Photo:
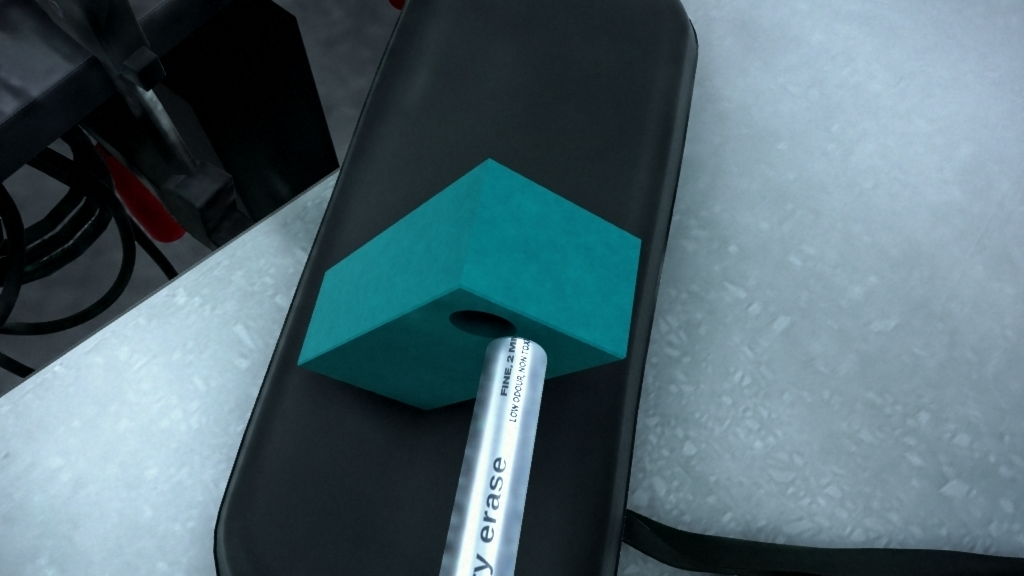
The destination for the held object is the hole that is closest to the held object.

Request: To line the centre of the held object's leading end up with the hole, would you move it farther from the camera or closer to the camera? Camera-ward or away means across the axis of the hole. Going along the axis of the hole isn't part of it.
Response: Farther
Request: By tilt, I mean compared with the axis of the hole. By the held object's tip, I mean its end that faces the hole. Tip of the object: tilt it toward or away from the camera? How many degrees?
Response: Toward, 11°
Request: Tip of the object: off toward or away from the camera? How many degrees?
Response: Away, 11°
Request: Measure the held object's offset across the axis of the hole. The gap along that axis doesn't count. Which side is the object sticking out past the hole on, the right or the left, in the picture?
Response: right
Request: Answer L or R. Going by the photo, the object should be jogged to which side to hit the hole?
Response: L
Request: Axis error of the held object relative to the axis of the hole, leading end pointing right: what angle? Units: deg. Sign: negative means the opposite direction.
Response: 0
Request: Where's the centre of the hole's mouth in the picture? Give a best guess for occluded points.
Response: (482, 324)
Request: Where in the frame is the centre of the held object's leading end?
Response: (517, 350)
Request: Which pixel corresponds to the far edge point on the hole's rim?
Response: (481, 336)
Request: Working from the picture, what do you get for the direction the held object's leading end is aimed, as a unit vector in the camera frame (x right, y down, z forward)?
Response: [0.16, -0.80, 0.57]
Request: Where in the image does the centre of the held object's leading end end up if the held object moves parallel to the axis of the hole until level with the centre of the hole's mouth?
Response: (523, 319)
